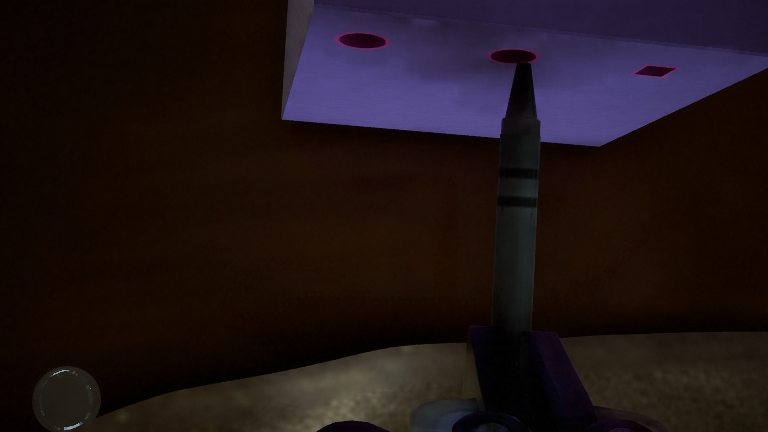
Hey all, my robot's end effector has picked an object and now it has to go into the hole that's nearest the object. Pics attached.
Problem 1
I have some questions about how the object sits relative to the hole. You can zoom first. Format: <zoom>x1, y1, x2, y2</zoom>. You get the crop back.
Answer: <zoom>440, 20, 670, 250</zoom>
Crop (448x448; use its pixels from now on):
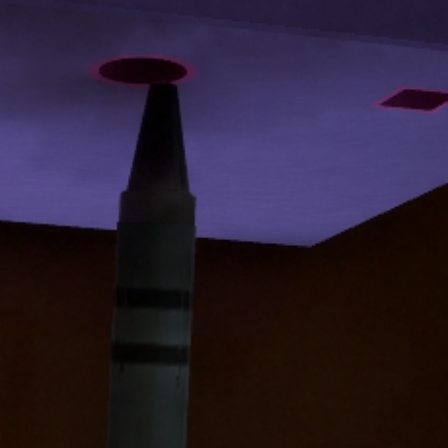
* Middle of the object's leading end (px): [163, 80]
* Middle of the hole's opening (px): [142, 71]
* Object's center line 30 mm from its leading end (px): [149, 370]
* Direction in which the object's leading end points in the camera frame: [0.06, -1.00, 0.04]
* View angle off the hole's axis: 72°
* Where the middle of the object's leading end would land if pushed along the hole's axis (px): [163, 74]
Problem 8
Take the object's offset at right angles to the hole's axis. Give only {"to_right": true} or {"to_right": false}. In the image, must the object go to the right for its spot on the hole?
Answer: {"to_right": false}
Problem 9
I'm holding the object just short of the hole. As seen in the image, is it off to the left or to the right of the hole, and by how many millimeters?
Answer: To the right, 2.1 mm
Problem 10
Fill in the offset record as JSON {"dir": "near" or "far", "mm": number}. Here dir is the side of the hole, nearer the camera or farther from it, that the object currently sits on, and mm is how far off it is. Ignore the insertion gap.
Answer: {"dir": "far", "mm": 1.0}
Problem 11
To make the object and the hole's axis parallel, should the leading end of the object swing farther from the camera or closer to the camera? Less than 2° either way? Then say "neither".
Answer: Farther
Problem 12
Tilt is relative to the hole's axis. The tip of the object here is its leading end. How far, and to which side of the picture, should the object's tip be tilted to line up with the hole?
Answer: 2° to the left
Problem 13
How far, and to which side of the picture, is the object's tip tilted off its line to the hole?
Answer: 2° to the right
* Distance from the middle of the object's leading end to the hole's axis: 2.4 mm
